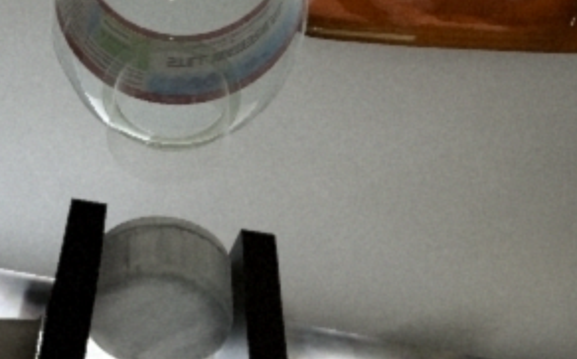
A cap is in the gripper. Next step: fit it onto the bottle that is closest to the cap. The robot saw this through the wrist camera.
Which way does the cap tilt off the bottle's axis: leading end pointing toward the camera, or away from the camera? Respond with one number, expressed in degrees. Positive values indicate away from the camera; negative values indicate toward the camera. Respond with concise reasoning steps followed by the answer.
Leading end at (160, 269)
10 mm back along its center line: (158, 307)
If it were straight, that would be at (157, 311)
The difference has a component of 3.2 px toward the camera
At about 3.12 px/mm, that's 3.2 / 3.12 = 1.0 mm
Its rear end leans asin(1.0 / 10) = 6° that way, so its leading end points away from the camera
Answer: 6

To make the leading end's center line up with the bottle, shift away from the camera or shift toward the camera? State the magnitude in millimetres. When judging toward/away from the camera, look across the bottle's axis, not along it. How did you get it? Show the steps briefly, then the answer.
Leading end at (160, 269), bottle at (170, 100)
Gap along the axis ≈ 30.6 mm
Pushed straight on, it lands at (167, 167)
Its miss has a component of 67.0 px away from the camera
Scale that way ≈ 3.46 px/mm
Offset = 67.0 / 3.46 = 19.4 mm
Answer: toward, 19.4 mm
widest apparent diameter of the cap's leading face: 141 px
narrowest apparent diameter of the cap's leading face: 100 px
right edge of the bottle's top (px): (241, 104)
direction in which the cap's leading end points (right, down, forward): [0.05, -0.62, 0.79]
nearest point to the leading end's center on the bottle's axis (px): (163, 201)
